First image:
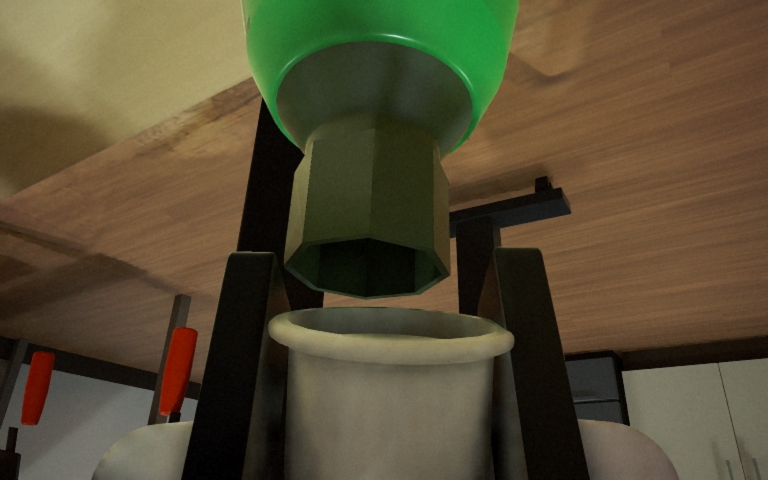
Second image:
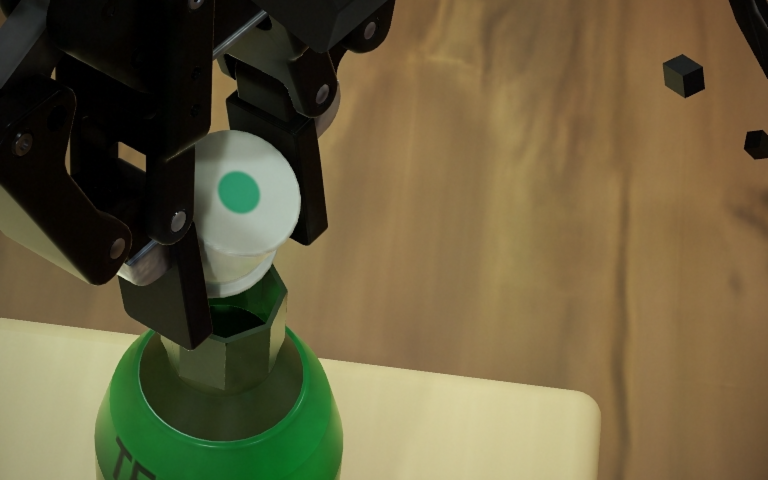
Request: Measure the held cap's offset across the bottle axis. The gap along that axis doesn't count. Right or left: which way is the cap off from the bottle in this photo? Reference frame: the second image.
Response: It's off to the left.

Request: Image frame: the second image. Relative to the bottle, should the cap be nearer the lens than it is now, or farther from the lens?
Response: Nearer

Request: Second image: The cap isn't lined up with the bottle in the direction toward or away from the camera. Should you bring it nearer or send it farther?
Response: Nearer

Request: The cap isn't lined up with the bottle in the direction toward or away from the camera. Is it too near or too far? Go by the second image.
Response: Too far

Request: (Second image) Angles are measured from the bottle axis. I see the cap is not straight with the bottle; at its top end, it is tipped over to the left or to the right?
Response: It is tipped to the right.

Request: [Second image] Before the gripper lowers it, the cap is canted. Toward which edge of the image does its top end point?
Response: Right

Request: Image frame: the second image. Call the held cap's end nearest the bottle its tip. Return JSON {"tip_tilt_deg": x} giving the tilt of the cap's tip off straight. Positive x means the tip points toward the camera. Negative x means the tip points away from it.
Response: {"tip_tilt_deg": -18}

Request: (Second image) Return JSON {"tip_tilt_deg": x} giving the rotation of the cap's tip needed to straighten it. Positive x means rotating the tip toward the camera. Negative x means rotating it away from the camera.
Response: {"tip_tilt_deg": 18}
